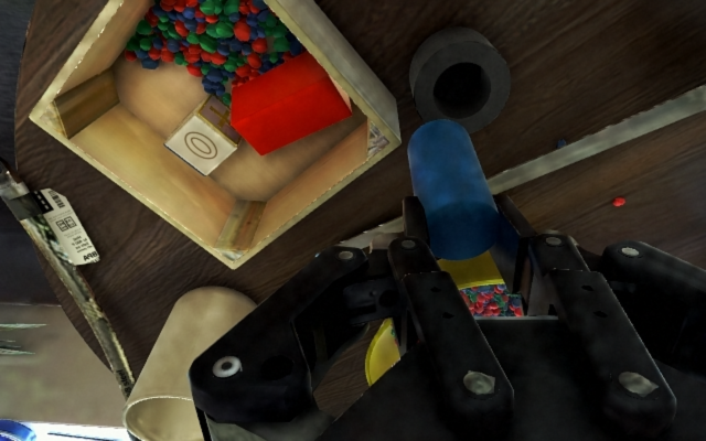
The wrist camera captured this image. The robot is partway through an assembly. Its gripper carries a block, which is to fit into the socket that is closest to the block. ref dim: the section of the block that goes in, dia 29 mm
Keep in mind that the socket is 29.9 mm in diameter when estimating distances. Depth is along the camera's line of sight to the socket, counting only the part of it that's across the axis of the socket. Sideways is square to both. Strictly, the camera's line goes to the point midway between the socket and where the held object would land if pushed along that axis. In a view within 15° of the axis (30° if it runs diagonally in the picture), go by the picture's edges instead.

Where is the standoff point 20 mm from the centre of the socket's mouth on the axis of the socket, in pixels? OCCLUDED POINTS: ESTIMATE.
(468, 105)

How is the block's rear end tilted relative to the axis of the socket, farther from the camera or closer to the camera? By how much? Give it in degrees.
farther, 4°

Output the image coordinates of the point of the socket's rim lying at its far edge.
(470, 116)

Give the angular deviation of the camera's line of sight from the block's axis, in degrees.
31°

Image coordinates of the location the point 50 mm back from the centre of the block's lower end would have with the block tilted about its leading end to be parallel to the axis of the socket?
(455, 207)

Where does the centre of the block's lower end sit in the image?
(438, 147)

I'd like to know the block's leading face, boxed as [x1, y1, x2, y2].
[407, 118, 470, 173]

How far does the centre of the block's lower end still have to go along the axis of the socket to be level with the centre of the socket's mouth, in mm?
41.6 mm

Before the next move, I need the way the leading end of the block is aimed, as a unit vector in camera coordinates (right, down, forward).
[0.02, -0.64, 0.77]

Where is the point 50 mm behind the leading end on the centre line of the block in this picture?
(456, 215)

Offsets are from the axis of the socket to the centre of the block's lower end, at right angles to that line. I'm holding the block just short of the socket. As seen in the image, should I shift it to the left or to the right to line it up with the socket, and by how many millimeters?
To the right, 19.7 mm

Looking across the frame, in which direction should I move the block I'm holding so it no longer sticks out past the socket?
To the right.

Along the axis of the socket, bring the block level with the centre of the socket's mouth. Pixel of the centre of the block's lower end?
(428, 113)

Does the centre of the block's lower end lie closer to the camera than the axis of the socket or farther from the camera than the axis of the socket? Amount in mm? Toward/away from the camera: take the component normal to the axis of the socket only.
farther, 3.7 mm

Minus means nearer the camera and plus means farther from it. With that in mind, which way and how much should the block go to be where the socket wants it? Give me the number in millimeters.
-3.7 mm

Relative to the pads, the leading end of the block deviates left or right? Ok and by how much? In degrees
left, 1°
